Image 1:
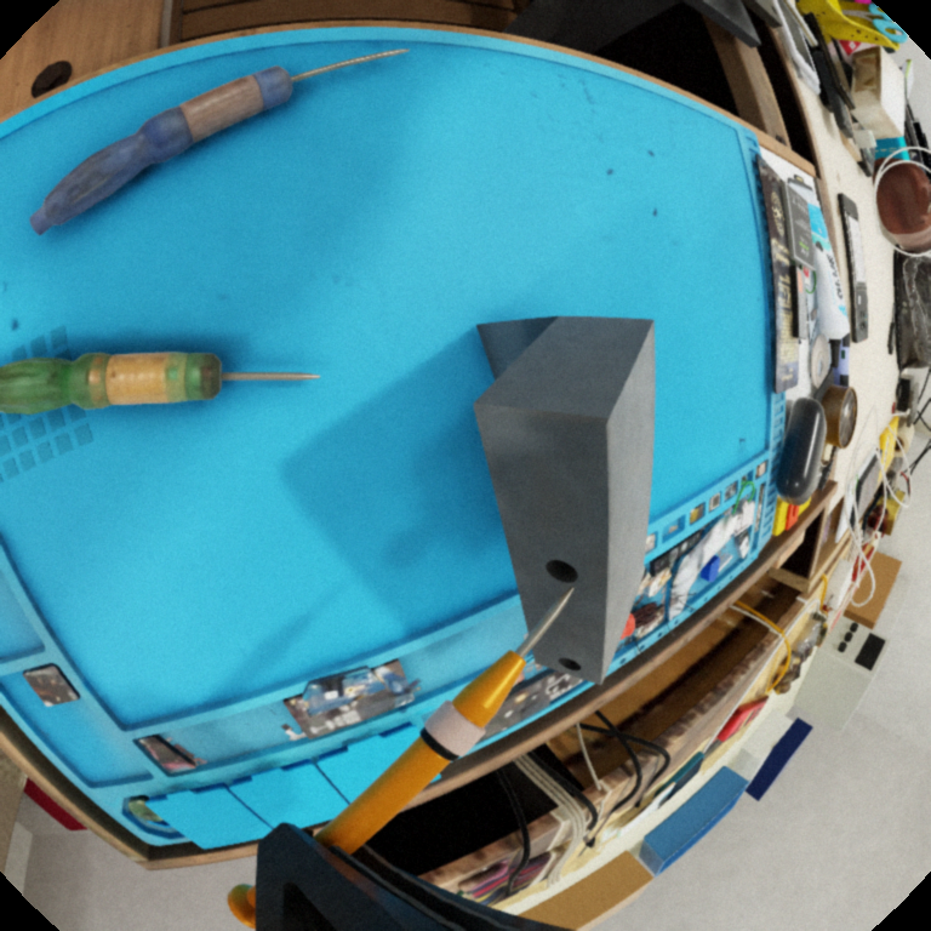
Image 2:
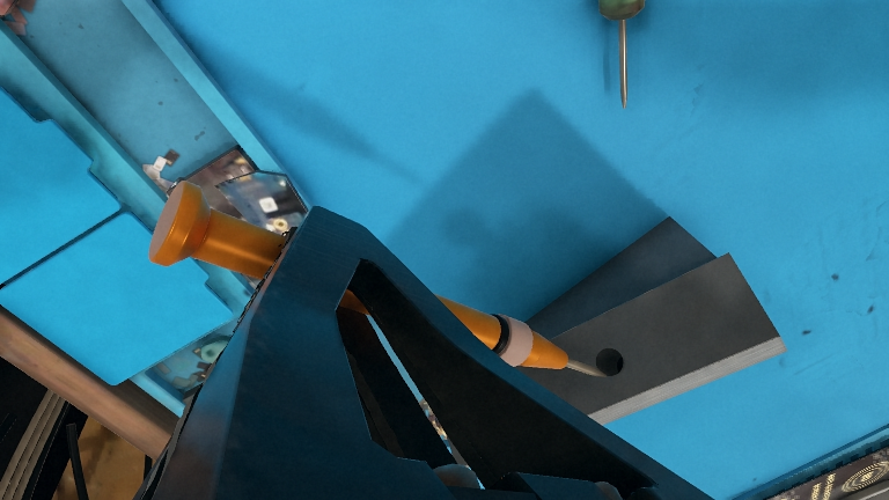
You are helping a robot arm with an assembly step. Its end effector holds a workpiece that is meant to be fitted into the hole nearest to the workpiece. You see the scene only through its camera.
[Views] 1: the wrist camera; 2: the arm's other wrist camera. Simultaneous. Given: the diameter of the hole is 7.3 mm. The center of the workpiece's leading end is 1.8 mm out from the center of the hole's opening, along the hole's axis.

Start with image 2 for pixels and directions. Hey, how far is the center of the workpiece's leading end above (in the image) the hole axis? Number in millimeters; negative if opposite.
-3.7

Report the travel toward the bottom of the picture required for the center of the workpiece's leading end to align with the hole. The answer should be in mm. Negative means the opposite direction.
-3.7

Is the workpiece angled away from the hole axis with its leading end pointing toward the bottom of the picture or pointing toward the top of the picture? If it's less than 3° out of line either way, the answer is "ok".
Down

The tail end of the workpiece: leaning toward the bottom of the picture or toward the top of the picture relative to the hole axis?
Up

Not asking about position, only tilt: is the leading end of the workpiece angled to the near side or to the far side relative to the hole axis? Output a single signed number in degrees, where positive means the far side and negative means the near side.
-19

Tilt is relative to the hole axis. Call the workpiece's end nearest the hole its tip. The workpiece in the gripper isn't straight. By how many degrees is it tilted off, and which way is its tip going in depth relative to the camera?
19°, tip toward the camera

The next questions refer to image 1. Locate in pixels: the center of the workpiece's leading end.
[572, 587]

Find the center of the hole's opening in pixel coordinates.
[561, 571]

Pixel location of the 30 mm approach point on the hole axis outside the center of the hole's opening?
[493, 695]

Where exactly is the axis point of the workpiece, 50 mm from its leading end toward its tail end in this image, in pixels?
[414, 770]

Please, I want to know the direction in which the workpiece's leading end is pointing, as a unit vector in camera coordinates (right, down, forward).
[0.65, -0.70, 0.31]

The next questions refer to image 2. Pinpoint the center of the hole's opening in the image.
[609, 362]

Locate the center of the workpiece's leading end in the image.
[605, 375]

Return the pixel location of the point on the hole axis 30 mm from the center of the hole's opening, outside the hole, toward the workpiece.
[569, 353]

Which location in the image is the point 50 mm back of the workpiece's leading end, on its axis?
[464, 325]

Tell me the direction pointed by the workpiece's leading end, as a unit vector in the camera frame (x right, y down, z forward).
[0.75, 0.34, 0.57]

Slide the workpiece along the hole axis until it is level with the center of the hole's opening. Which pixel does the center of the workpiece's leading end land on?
[607, 376]

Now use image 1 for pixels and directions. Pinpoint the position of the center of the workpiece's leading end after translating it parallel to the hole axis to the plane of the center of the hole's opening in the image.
[575, 581]
